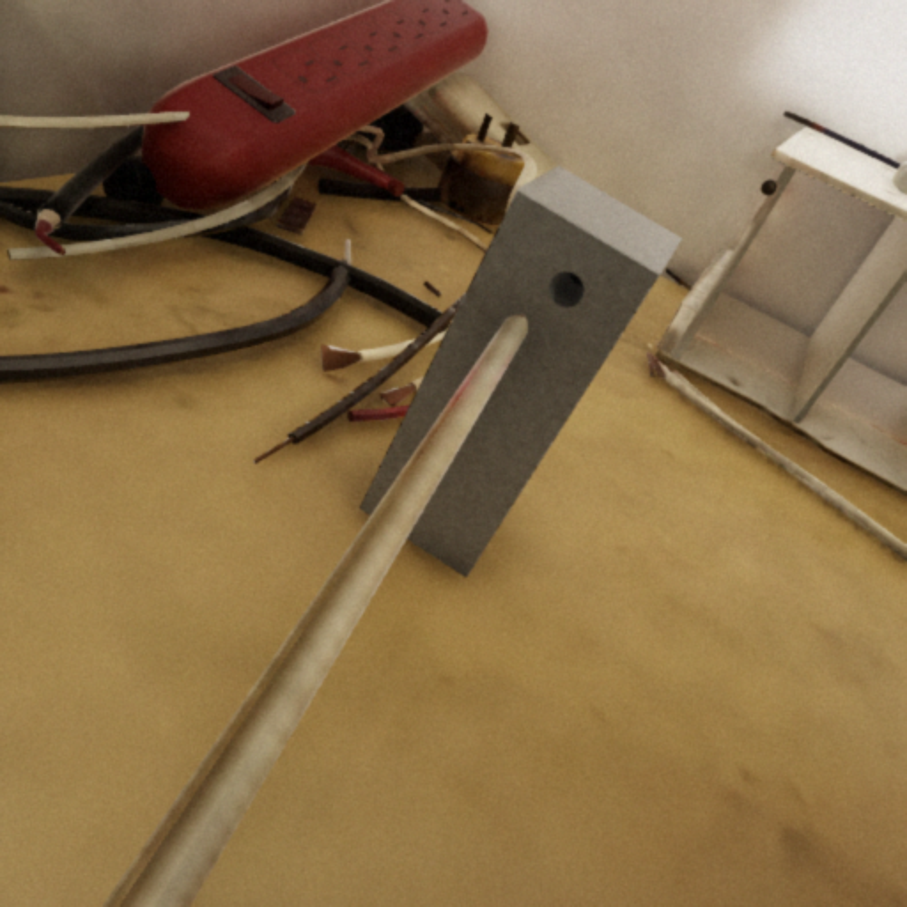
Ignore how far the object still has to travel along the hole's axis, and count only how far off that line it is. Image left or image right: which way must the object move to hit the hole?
Image right

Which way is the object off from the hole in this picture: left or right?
left

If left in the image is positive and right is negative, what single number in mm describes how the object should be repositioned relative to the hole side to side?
-8.1 mm

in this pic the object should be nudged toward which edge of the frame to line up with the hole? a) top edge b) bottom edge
a

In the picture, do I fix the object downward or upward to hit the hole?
Fix it upward in the picture.

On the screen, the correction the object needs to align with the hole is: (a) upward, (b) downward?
(a) upward

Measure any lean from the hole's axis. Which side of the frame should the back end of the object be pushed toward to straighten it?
Left

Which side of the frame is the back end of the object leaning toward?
Right
